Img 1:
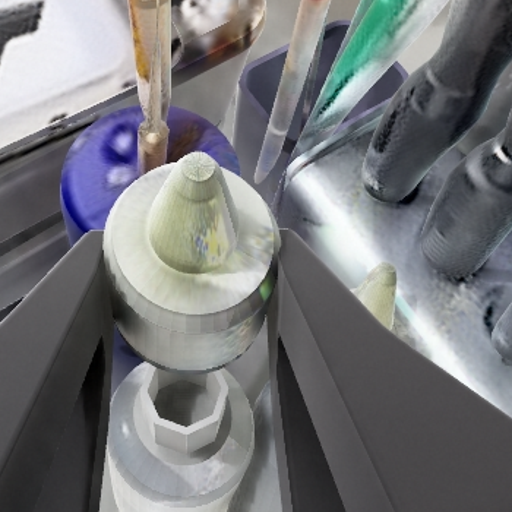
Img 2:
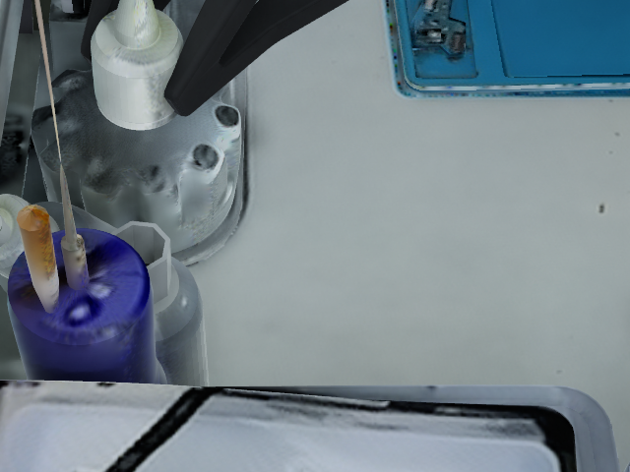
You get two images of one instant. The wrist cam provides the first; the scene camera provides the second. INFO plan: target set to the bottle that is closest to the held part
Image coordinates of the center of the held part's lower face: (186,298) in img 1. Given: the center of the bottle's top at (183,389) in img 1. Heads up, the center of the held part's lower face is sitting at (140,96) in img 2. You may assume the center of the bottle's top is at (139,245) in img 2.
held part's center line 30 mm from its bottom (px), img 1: (189,202)
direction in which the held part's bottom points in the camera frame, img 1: [0.02, 0.50, 0.86]
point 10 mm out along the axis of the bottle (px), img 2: (137,224)
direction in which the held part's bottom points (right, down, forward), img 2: [-0.07, 0.61, 0.79]
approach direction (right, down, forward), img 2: [-0.07, 0.60, 0.80]
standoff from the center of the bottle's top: 59 mm
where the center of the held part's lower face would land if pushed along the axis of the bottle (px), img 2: (146,237)
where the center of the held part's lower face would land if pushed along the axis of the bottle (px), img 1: (183,407)
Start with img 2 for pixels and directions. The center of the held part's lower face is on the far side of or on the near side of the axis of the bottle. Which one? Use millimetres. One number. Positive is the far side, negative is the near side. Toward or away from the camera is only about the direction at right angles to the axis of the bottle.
3
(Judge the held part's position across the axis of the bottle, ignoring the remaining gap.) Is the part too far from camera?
Yes
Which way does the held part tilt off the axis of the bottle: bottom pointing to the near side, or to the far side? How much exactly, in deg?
near side, 1°
